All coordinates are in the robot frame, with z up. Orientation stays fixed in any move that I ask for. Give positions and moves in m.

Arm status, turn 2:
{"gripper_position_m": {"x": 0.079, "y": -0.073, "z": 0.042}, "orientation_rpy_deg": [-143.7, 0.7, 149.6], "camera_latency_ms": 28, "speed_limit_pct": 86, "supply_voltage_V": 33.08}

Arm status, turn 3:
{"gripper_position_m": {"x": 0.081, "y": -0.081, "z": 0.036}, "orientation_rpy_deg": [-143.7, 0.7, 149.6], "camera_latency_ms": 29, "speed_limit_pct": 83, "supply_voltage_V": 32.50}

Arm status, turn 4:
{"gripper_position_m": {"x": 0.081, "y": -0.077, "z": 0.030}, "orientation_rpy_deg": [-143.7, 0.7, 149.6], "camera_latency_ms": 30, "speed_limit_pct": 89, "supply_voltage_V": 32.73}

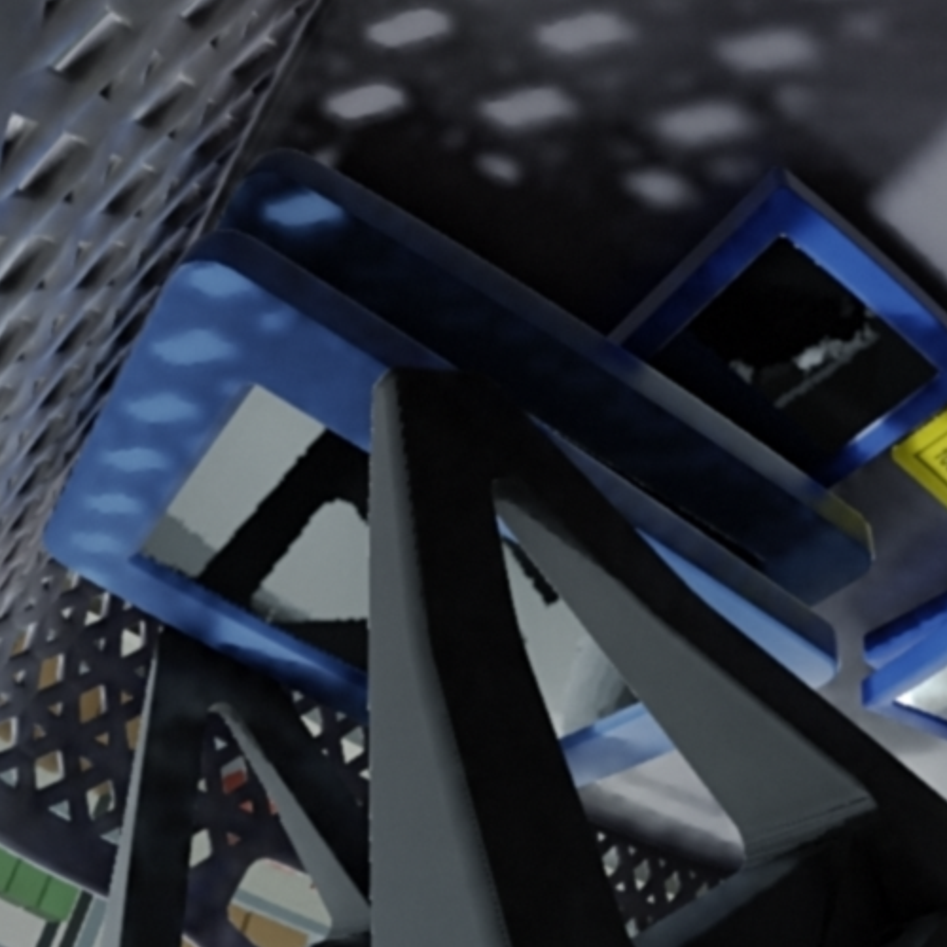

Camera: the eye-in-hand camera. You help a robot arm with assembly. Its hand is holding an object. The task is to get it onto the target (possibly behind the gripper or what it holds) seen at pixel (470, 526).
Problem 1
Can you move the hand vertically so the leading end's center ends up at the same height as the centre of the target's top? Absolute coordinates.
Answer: {"x": 0.081, "y": -0.077, "z": 0.021}
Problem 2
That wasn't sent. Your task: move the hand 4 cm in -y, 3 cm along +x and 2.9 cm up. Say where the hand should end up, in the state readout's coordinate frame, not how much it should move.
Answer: {"x": 0.111, "y": -0.117, "z": 0.059}
